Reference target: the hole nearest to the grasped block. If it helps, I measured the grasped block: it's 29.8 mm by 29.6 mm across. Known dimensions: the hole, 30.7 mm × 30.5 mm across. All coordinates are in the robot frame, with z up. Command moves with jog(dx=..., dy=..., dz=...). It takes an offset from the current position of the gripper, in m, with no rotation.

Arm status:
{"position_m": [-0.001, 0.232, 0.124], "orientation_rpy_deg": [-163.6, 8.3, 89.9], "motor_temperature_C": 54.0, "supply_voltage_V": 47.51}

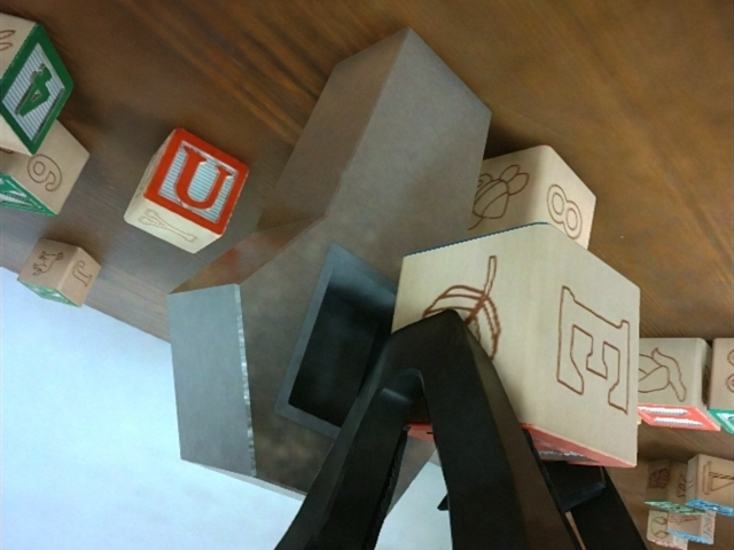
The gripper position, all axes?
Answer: [-0.001, 0.232, 0.124]
